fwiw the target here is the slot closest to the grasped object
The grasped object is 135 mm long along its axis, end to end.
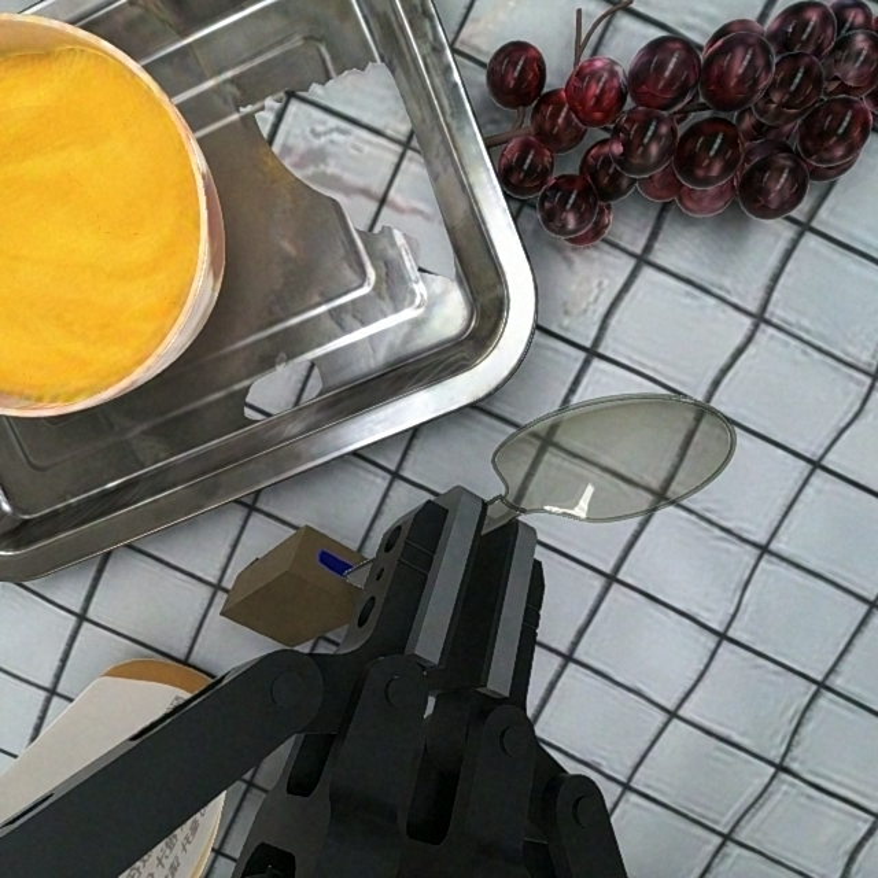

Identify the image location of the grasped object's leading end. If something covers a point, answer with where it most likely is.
(353, 583)
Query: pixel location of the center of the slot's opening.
(337, 566)
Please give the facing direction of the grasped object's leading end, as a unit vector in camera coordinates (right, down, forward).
[-0.49, 0.38, 0.78]
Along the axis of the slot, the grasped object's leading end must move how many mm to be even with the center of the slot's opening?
0.7 mm
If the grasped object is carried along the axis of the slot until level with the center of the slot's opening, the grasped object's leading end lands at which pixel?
(352, 584)
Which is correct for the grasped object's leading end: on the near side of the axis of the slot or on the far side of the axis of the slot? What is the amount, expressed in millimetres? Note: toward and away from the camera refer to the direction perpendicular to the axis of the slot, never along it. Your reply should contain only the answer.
1.8 mm to the far side
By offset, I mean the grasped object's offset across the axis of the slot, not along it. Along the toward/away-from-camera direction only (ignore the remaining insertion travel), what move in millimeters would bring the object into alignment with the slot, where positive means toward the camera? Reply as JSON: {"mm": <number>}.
{"mm": 1.8}
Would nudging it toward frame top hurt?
No
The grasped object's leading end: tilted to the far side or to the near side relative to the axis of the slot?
Far side
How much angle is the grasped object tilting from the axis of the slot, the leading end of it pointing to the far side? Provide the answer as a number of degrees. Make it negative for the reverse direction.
+9
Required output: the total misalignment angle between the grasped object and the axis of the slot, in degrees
9
